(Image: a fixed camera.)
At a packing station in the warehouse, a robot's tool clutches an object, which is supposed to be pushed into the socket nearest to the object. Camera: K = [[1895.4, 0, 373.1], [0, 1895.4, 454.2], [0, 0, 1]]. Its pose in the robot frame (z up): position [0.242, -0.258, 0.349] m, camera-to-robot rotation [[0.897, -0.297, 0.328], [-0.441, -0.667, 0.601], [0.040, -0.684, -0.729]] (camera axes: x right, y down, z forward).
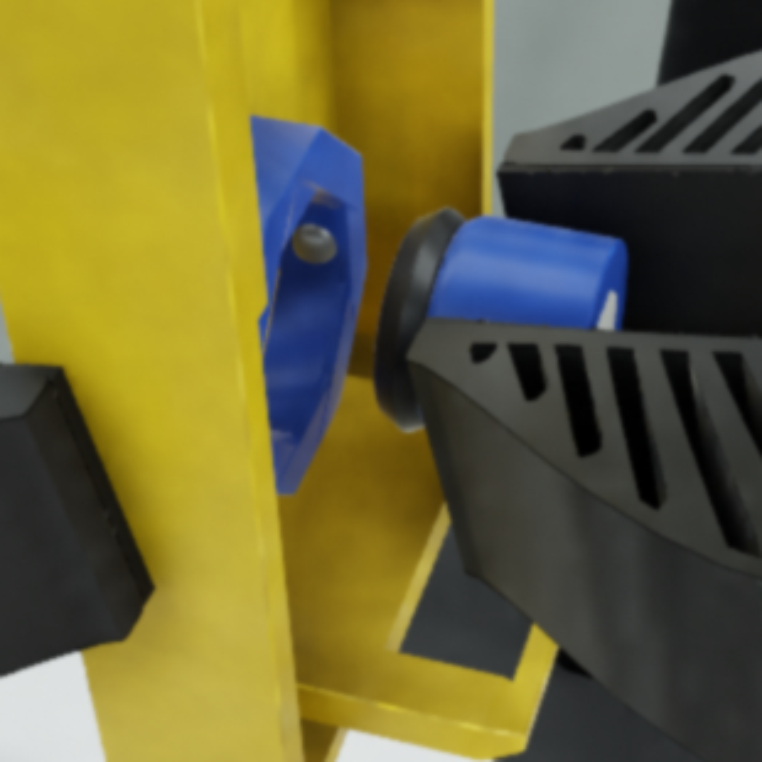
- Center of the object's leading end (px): [403, 315]
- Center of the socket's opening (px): [307, 320]
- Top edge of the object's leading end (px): [425, 209]
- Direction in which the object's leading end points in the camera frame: [-0.95, -0.21, 0.24]
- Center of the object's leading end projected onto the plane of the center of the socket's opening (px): [303, 297]
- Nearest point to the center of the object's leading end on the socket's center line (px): [406, 338]
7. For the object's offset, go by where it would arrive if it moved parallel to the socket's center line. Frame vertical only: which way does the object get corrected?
Toward the bottom
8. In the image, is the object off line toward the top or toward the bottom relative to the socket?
Toward the top
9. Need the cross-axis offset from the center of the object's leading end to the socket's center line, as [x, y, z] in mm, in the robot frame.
[0.5, 0.1, -3.4]
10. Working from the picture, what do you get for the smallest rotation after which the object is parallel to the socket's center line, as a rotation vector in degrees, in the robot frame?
[-1, 0, 1]
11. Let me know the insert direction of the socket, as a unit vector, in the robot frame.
[-0.72, 0.69, -0.09]
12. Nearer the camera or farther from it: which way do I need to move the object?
Farther from it.
